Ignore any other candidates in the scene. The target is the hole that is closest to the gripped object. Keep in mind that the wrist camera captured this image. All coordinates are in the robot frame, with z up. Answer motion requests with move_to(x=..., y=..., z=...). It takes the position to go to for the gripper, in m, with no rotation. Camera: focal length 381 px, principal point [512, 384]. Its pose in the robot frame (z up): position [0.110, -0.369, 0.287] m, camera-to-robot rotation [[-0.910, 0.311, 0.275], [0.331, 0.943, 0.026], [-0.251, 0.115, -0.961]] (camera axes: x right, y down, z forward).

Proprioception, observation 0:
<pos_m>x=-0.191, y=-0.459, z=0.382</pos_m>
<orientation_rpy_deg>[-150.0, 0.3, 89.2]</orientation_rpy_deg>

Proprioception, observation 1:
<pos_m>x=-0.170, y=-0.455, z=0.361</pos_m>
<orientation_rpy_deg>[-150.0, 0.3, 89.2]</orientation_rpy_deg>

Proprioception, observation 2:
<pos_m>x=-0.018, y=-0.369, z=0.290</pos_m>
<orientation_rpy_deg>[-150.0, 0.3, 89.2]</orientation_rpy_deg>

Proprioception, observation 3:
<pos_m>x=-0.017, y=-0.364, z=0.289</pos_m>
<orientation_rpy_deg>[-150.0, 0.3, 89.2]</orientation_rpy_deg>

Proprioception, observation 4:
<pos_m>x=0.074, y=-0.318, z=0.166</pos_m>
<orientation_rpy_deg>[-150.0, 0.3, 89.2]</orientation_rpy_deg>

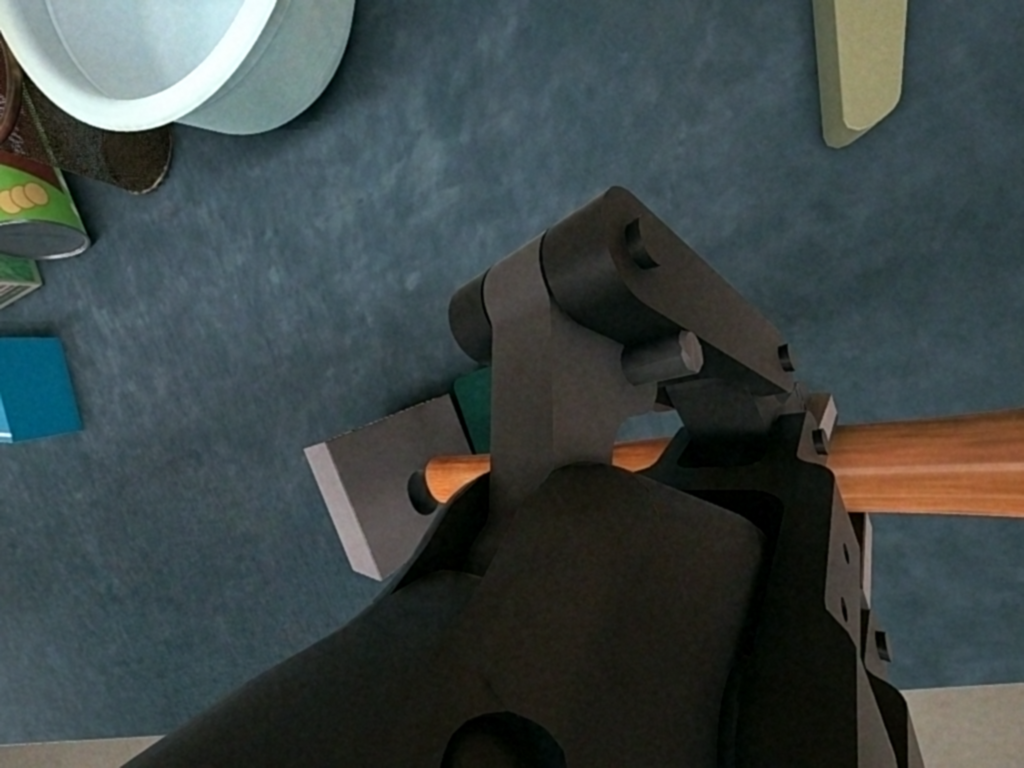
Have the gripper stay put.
move_to(x=0.074, y=-0.318, z=0.166)

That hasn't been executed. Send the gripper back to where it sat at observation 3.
move_to(x=-0.017, y=-0.364, z=0.289)

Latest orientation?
[-150.0, 0.3, 89.2]
